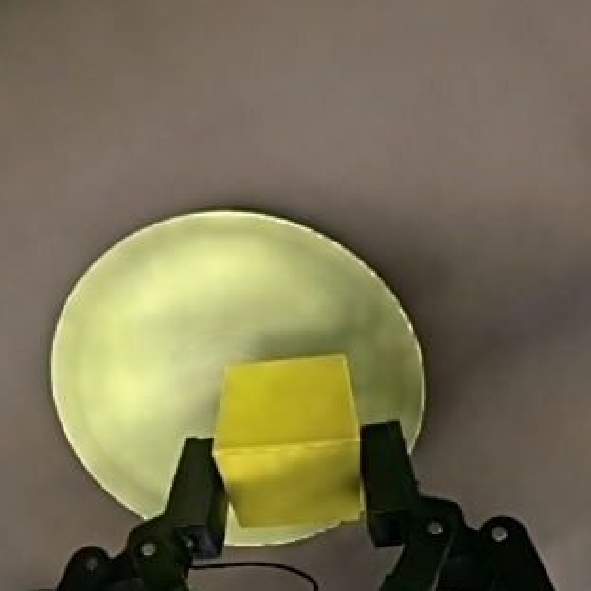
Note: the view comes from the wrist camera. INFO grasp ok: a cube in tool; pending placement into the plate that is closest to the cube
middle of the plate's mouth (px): (228, 413)
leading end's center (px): (291, 402)
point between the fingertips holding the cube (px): (293, 440)
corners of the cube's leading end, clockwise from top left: (225, 363), (344, 351), (348, 435), (246, 443)
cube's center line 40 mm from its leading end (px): (292, 473)
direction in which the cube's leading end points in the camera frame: [-0.02, -0.58, 0.82]
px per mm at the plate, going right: 2.1
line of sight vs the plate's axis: 33 deg
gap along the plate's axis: 7 mm
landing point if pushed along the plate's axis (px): (291, 394)

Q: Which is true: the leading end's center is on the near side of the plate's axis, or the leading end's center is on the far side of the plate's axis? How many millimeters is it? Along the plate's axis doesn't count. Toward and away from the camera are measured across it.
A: near side, 15 mm

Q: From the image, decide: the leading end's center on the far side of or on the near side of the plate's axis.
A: near side

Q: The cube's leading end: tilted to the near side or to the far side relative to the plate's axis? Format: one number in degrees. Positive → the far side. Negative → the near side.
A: -12

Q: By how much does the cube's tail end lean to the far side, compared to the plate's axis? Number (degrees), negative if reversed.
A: 12

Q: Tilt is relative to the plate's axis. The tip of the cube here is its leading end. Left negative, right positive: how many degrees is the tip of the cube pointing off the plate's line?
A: -3°

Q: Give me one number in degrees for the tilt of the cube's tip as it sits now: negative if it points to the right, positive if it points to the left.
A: +3°

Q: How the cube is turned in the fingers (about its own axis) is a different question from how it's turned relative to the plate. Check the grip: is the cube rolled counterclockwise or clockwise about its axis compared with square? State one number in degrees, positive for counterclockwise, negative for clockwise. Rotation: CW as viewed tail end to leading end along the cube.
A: -1

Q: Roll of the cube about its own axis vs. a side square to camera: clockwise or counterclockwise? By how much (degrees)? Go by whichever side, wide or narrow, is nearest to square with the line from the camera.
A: counterclockwise, 6 deg
